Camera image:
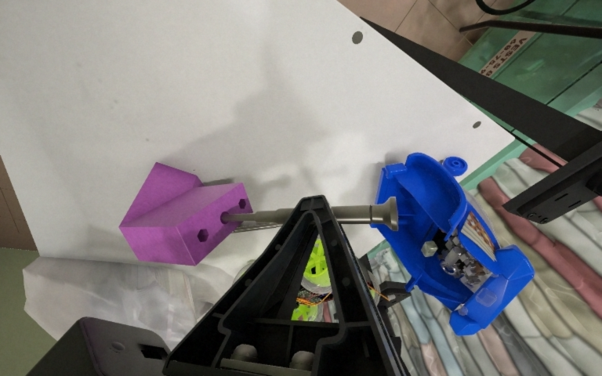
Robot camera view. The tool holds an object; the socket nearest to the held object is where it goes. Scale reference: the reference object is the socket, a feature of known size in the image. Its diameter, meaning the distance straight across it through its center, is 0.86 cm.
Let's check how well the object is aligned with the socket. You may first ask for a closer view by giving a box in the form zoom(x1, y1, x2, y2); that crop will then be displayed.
zoom(180, 170, 280, 270)
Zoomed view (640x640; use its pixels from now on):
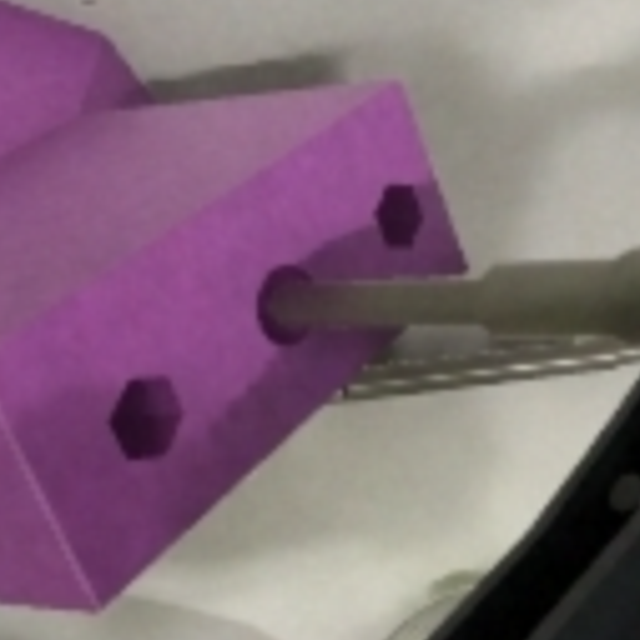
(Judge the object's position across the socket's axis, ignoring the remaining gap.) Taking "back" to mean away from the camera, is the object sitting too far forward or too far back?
too far forward
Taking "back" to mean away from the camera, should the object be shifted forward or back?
back
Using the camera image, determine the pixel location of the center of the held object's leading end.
(265, 305)
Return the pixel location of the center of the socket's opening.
(287, 305)
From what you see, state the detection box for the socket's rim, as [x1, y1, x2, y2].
[256, 264, 317, 346]
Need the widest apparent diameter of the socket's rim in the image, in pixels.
83
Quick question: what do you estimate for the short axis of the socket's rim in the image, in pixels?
60
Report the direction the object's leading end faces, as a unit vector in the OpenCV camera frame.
[-0.90, 0.08, 0.43]
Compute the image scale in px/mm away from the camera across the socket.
7.0
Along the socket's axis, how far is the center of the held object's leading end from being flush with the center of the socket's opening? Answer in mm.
2 mm
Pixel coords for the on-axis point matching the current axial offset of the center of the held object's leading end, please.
(300, 305)
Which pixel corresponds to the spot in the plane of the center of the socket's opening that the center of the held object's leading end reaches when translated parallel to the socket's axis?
(252, 306)
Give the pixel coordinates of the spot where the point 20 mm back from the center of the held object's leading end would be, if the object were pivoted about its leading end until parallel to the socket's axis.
(423, 300)
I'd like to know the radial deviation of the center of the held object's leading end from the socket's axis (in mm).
5
